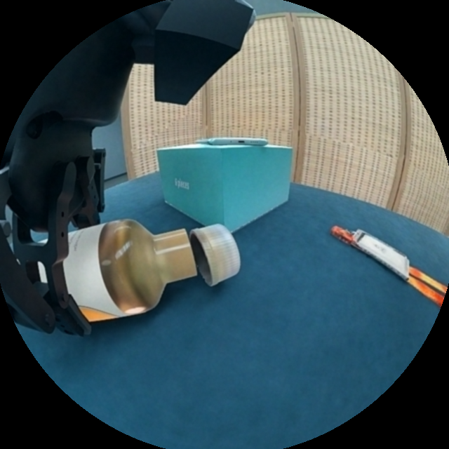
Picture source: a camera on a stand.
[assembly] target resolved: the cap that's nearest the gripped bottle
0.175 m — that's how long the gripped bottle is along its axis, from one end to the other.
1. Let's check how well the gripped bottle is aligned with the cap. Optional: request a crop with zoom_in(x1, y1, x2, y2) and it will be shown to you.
zoom_in(30, 110, 290, 370)
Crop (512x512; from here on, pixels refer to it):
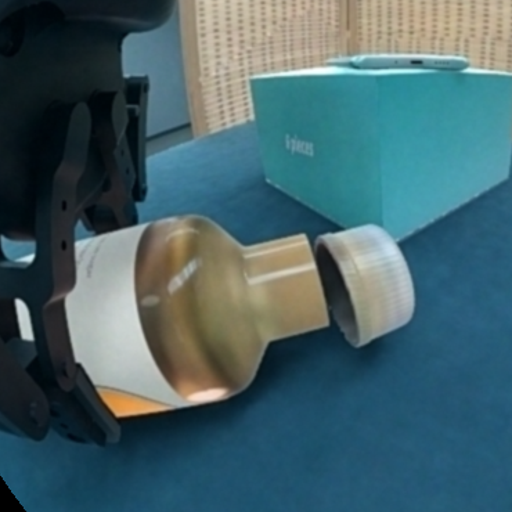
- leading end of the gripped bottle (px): (315, 279)
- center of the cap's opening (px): (334, 292)
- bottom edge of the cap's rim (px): (352, 341)
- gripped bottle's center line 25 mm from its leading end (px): (248, 296)
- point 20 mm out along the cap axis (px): (281, 310)
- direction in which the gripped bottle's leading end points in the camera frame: [0.92, -0.22, 0.32]
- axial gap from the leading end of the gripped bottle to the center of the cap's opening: 4.6 mm
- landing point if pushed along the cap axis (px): (327, 276)
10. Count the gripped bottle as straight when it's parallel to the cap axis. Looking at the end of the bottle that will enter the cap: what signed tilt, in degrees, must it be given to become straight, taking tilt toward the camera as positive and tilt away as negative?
-5°
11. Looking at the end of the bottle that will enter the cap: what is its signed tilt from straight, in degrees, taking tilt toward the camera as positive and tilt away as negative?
5°
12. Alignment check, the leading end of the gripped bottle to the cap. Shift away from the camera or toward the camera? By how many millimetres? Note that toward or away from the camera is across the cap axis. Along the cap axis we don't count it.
Unclear from this view: somewhere between 6.0 mm toward and 5.0 mm away. A closer look or another angle would help.
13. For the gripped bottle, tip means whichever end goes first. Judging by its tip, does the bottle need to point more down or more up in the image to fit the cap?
up
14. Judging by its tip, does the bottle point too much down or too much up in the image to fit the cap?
down
